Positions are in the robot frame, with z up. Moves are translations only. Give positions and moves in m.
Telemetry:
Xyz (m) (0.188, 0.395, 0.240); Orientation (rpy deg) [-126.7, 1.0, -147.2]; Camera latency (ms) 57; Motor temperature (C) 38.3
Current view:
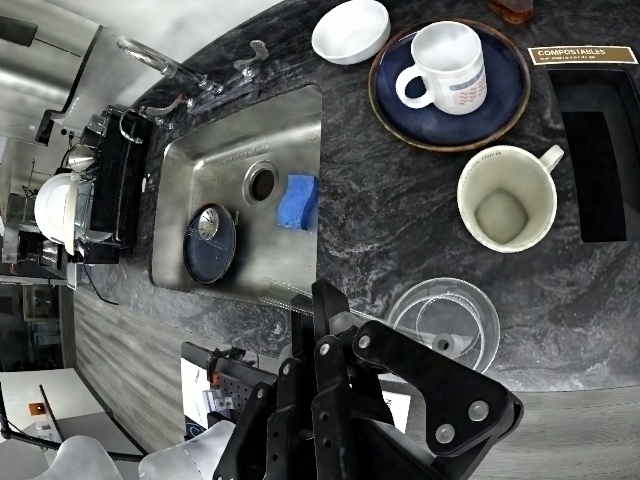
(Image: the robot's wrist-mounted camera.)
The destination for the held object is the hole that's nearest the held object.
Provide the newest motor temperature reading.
38.3 C
